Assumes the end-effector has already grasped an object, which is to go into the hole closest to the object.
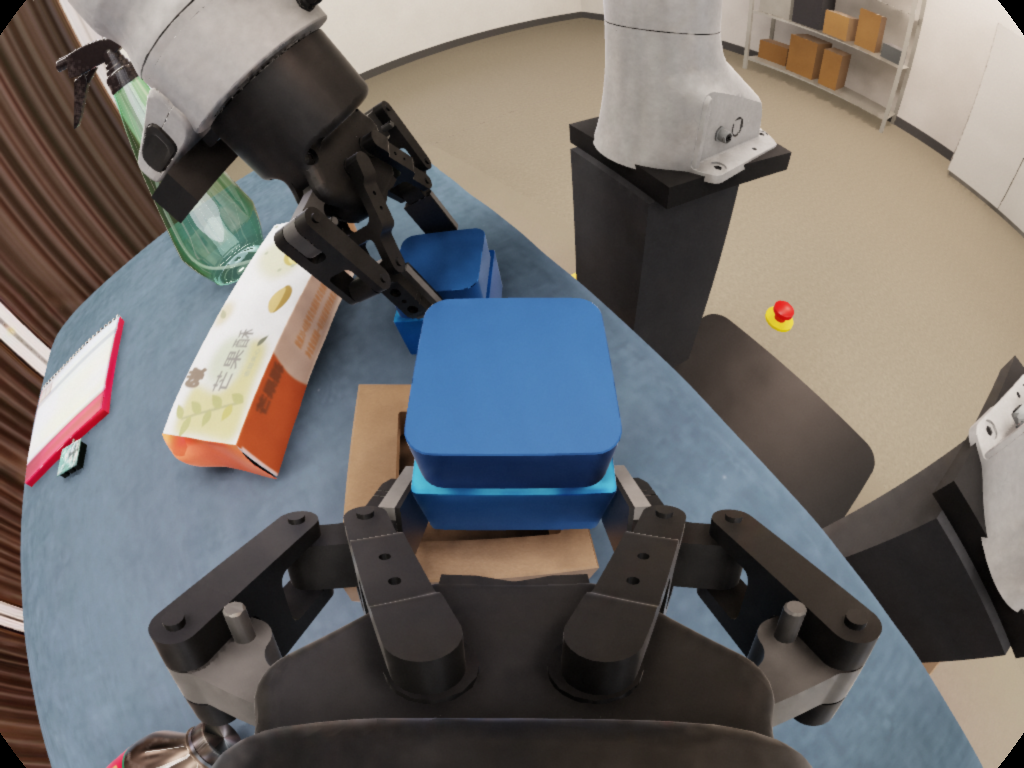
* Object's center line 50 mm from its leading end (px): (512, 383)
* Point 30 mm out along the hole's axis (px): (479, 425)
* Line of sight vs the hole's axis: 34°
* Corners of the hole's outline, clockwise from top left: (398, 411), (534, 410), (562, 533), (395, 541)
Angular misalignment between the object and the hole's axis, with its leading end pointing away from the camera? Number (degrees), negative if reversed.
+10
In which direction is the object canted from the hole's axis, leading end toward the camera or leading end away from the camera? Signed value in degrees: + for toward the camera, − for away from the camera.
-10
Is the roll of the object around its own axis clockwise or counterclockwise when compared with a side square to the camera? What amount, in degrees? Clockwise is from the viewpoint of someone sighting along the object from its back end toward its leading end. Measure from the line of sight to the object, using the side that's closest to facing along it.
Clockwise, 1°
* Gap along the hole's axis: 12.1 mm
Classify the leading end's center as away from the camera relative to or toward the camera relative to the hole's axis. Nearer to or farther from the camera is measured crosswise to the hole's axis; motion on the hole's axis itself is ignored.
Away
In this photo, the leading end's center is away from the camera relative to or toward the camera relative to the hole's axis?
Away
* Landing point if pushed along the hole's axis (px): (509, 472)
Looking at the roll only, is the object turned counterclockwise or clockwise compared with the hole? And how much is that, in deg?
Clockwise, 8°
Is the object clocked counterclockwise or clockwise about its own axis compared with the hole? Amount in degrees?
Clockwise, 8°
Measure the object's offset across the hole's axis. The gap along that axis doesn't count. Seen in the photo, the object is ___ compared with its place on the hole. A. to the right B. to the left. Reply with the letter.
A
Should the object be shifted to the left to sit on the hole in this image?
Yes
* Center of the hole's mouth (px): (473, 469)
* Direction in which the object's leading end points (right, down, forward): [0.01, 0.59, 0.81]
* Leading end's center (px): (514, 456)
